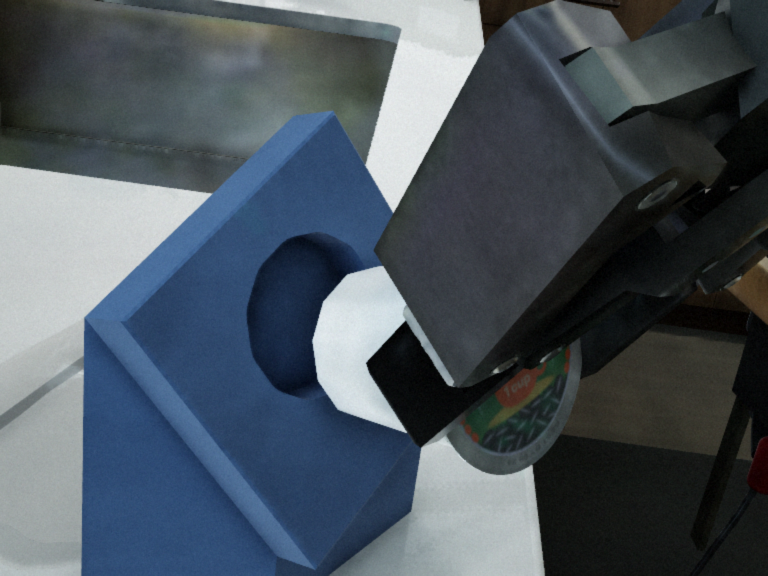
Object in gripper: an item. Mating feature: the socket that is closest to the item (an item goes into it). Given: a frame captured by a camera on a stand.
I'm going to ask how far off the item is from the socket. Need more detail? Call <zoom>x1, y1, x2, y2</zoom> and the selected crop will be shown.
<zoom>180, 130, 580, 530</zoom>
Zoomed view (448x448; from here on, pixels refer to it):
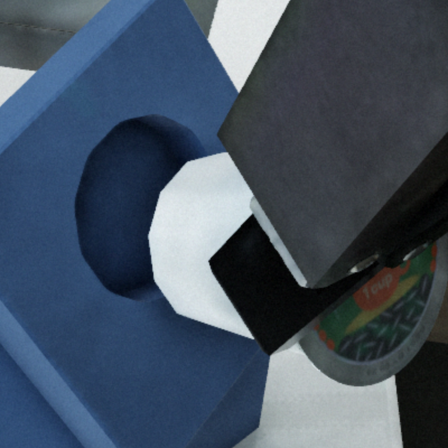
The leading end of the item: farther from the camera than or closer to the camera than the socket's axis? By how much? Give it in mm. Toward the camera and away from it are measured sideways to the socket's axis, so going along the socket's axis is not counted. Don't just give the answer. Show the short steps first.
Leading end at (211, 238), socket at (151, 208)
Gap along the axis ≈ 2.6 mm
Pushed straight in, it lands at (203, 237)
Its miss has a component of 54.7 px farther from the camera
Scale that way ≈ 3.49 px/mm
Offset = 54.7 / 3.49 = 15.7 mm
Answer: farther, 15.7 mm
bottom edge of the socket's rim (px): (141, 302)
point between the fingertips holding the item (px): (334, 276)
